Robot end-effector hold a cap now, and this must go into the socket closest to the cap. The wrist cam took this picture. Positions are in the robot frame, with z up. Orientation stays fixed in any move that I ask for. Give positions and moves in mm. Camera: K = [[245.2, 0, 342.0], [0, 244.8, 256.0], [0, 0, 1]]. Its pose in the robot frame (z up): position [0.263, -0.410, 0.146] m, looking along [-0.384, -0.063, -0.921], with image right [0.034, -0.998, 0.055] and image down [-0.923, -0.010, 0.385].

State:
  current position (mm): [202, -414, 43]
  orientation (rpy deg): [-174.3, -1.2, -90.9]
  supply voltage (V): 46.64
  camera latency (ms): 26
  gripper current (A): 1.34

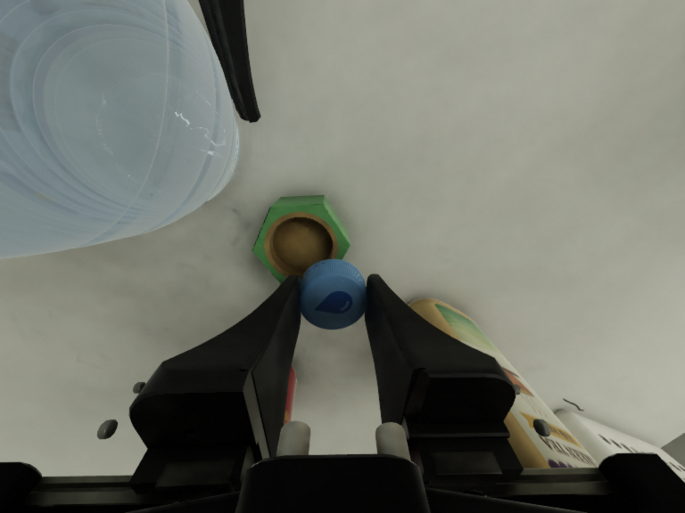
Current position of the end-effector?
[202, -414, 43]

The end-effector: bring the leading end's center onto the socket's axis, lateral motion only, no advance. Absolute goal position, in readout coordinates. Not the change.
[217, -398, 43]

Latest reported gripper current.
1.34 A
